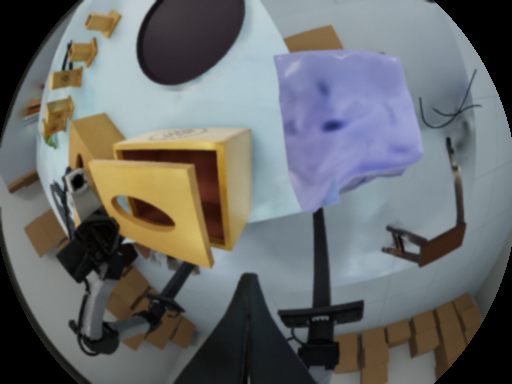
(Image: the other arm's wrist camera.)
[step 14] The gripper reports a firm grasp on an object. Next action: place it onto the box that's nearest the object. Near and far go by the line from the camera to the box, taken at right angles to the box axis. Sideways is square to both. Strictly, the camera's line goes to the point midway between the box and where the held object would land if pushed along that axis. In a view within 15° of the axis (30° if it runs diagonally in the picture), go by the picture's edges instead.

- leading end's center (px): (143, 208)
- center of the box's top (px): (161, 195)
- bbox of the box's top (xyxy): [111, 141, 231, 252]
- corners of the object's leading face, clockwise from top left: (93, 159), (194, 164), (214, 262), (122, 229)
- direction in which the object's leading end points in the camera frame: [0.23, -0.50, 0.83]
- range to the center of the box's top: 20.8 cm
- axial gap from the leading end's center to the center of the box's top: 30.1 mm
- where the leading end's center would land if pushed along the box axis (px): (161, 195)
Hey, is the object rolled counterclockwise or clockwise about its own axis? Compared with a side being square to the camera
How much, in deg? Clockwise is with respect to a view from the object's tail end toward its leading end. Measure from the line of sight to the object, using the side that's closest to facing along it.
35° clockwise
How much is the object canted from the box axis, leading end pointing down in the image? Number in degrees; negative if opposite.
-4
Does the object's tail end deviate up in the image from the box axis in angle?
no
